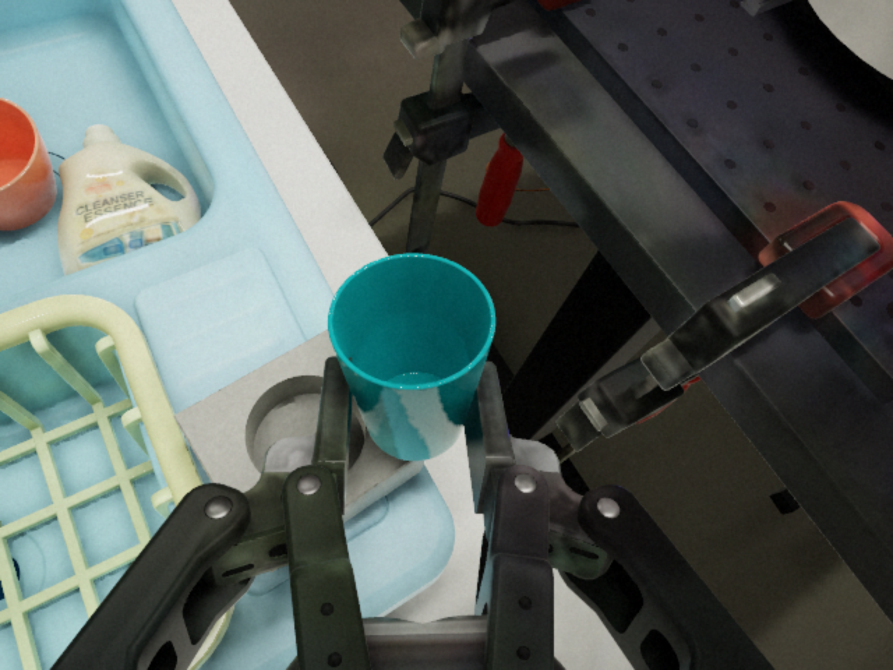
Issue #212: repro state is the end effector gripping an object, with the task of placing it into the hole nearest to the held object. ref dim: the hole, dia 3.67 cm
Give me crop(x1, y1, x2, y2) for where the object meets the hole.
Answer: crop(260, 210, 720, 670)
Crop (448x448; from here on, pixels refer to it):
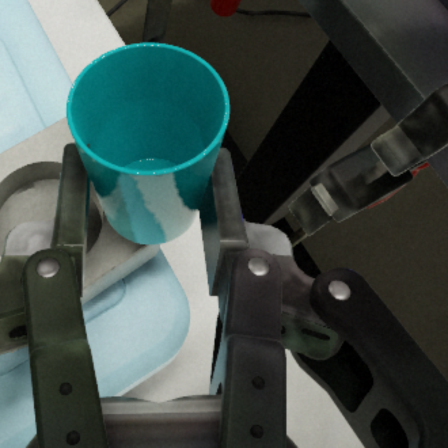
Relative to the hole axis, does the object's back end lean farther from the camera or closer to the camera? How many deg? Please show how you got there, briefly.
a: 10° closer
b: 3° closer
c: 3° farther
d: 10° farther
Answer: Lower end at (151, 200)
50 mm back along its center line: (148, 110)
If it were straight, that would be at (169, 141)
The difference has a component of 31.7 px farther from the camera
At about 3.64 px/mm, that's 31.7 / 3.64 = 8.7 mm
Its back end leans asin(8.7 / 50) = 10° that way, so its lower end points closer to the camera
Answer: d
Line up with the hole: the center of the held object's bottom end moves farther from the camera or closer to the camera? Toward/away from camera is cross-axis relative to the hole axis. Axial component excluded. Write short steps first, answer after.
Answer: Lower end at (151, 200), hole at (45, 215)
Gap along the axis ≈ 5.1 mm
Pushed straight in, it lands at (150, 205)
Its miss has a component of 11.6 px farther from the camera
Scale that way ≈ 3.0 px/mm
Offset = 11.6 / 3.0 = 3.9 mm
Answer: closer
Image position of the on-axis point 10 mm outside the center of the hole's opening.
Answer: (43, 206)
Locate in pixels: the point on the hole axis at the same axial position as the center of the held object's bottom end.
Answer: (44, 210)
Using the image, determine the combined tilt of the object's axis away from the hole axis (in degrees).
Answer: 12
